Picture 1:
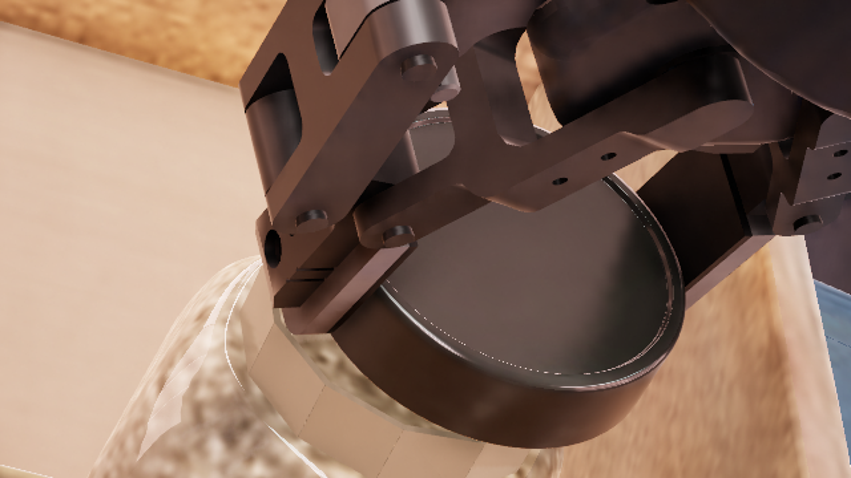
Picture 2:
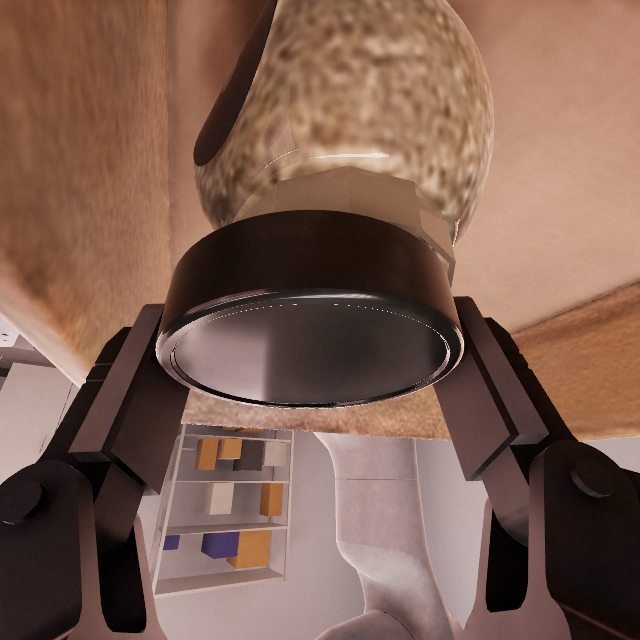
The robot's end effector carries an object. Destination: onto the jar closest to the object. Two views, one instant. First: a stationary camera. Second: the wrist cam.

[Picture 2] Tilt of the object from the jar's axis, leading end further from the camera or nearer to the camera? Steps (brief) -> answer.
If it were straight, the object would be seen about 62° from end-on
It's seen about 59° from end-on
Its tail end leans 62 - 59 = 3° nearer to the camera, so its leading end points further from the camera
Final answer: Further
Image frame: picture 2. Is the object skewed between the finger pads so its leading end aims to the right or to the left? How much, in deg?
1° right
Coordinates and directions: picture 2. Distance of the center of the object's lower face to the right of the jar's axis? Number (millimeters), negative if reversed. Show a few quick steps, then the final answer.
Leading end at (311, 310), jar at (341, 294)
Gap along the axis ≈ 7.0 mm
Pushed straight on, it lands at (312, 287)
Its miss has a component of 29.2 px to the left
Scale that way ≈ 3.74 px/mm
Offset = 29.2 / 3.74 = 7.8 mm
Final answer: -7.8
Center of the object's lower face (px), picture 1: (479, 303)
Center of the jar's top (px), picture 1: (419, 317)
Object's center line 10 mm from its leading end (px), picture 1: (501, 266)
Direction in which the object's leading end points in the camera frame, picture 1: [-0.36, 0.66, 0.65]
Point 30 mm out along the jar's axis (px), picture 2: (343, 406)
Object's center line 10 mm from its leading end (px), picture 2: (311, 346)
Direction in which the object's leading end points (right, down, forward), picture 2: [-0.02, -0.87, 0.49]
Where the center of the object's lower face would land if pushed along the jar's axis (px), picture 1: (464, 330)
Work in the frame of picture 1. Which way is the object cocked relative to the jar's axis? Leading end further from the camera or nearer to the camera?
Further
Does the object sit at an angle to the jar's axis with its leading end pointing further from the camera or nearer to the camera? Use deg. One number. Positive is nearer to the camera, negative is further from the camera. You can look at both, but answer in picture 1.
-4
